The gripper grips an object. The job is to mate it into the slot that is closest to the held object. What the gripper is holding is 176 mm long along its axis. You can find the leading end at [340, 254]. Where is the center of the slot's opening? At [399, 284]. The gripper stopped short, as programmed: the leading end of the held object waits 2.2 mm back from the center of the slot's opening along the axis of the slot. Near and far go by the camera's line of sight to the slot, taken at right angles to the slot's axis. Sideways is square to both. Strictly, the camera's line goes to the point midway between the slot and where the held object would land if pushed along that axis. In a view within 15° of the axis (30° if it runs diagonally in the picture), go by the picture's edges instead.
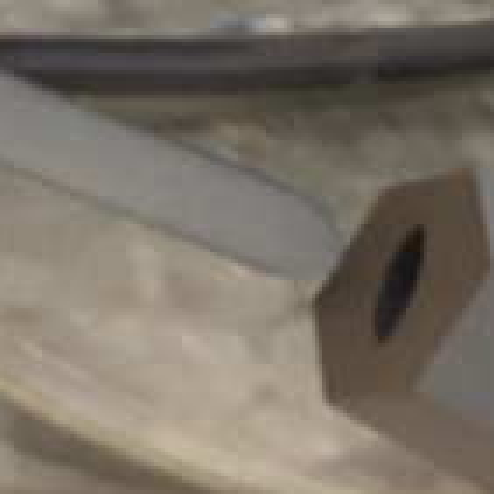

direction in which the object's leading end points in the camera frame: [0.79, 0.29, 0.54]
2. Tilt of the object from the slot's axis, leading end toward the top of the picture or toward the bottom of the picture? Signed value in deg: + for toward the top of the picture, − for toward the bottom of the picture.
8
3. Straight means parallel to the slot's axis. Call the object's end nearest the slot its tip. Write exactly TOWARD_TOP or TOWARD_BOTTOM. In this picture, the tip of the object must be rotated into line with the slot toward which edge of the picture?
TOWARD_BOTTOM
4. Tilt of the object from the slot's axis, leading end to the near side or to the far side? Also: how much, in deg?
1° to the near side
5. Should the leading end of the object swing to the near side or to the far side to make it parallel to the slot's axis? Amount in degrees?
1° to the far side
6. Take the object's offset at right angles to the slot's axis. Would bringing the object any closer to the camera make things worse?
No
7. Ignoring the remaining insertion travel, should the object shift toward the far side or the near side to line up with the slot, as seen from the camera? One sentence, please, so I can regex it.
It should shift toward the near side.
